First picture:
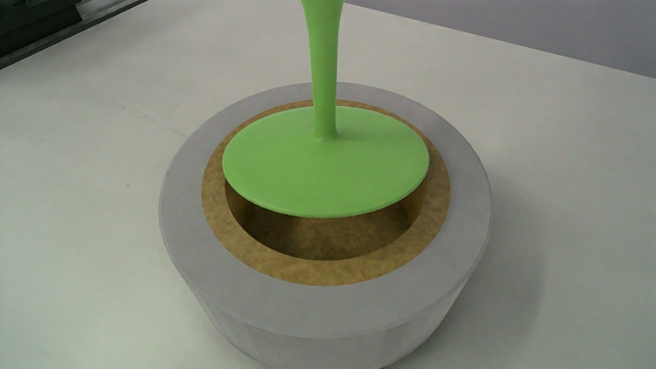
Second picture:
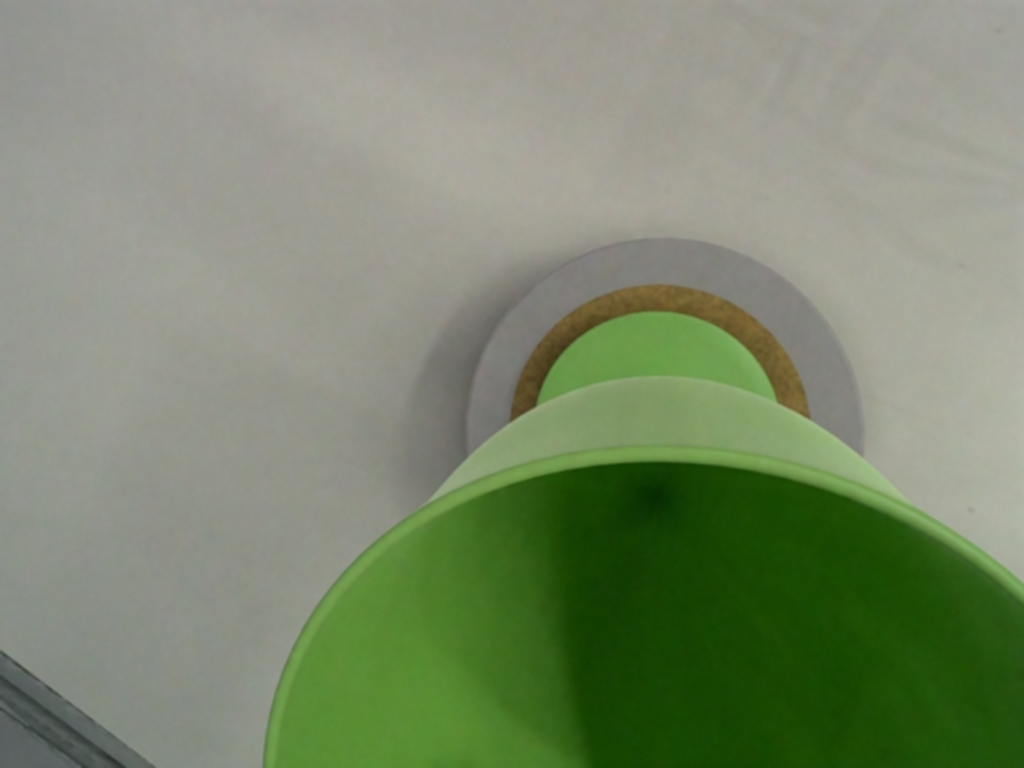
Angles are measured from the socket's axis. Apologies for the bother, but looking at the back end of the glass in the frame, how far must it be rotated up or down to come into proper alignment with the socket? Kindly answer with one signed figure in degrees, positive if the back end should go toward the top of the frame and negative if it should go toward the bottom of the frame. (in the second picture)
+12°
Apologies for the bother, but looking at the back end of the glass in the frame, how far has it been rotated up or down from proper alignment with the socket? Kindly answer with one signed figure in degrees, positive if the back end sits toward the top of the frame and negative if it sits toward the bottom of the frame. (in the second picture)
-12°
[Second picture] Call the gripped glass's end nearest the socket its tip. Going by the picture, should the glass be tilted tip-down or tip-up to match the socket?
tip-down
